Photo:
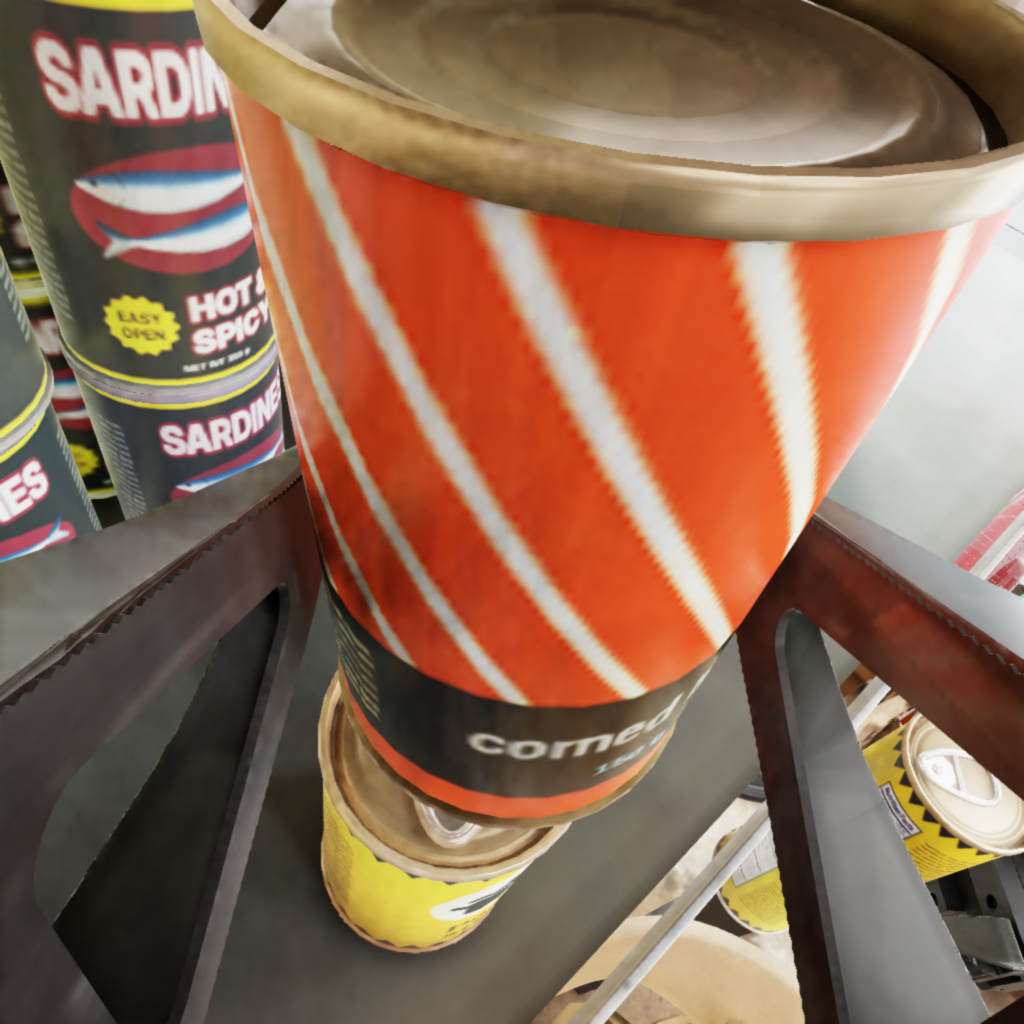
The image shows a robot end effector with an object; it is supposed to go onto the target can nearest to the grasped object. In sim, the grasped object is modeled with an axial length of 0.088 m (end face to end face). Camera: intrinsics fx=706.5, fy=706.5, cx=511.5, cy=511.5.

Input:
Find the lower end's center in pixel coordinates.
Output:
(512, 652)
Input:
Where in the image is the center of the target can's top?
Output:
(461, 725)
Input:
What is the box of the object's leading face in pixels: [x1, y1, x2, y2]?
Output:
[339, 520, 680, 829]
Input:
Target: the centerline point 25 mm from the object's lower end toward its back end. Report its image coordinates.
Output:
(530, 560)
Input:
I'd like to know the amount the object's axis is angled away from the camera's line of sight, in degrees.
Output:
29
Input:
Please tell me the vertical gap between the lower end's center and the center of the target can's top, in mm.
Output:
32.8
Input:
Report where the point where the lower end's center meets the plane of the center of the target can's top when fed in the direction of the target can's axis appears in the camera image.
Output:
(478, 731)
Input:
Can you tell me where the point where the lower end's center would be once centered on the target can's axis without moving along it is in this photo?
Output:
(491, 644)
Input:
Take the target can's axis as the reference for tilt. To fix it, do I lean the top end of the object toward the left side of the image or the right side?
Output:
Right side
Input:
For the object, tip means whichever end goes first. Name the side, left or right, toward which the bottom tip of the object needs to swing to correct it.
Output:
left
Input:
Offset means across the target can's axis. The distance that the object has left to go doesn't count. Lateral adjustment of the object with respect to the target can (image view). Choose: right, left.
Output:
Left
